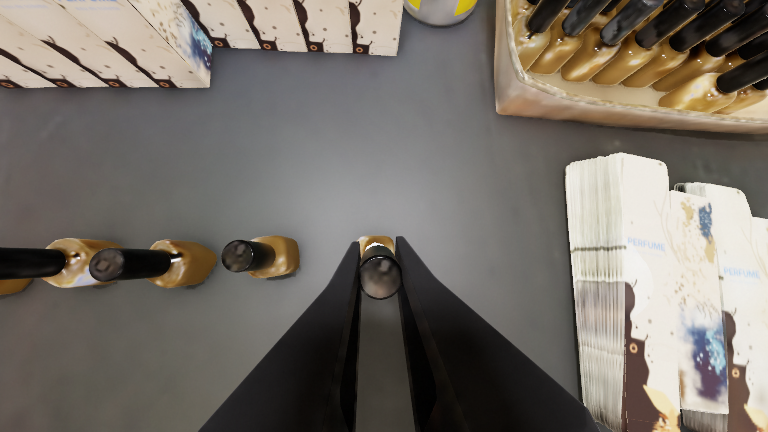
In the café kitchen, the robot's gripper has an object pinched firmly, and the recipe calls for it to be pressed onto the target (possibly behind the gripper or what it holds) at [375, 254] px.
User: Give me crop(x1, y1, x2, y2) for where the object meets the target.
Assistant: crop(330, 210, 430, 310)
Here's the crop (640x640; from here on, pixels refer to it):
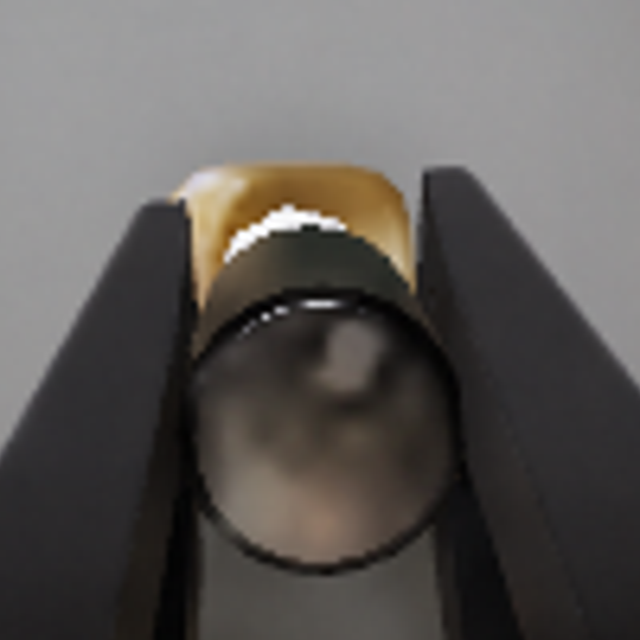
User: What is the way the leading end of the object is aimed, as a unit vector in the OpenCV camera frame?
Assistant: [-0.05, -0.01, 1.00]
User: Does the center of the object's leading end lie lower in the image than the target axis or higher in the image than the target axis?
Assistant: Lower
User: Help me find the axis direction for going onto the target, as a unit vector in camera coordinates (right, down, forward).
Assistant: [-0.05, 0.16, 0.99]
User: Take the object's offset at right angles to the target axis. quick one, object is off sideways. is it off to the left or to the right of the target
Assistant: to the right
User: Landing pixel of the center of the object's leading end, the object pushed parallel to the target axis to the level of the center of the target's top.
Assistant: (305, 329)
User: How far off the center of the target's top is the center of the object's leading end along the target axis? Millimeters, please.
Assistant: Hard to tell from nearly end-on: probably 8 to 22 mm. A side view would settle it.
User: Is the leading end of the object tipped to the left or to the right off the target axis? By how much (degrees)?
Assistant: 0 degrees
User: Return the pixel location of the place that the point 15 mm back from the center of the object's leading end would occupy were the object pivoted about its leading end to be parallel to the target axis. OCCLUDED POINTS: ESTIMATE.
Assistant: (315, 335)
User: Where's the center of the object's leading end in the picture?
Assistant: (309, 332)
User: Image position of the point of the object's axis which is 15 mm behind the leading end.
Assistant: (315, 376)
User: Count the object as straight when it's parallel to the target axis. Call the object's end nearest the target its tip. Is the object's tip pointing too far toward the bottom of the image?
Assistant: No
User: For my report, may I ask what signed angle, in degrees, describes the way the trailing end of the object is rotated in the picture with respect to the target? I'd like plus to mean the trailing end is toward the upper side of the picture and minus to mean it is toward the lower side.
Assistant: -10°
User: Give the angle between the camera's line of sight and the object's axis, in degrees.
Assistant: 11
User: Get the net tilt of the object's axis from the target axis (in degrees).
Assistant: 10
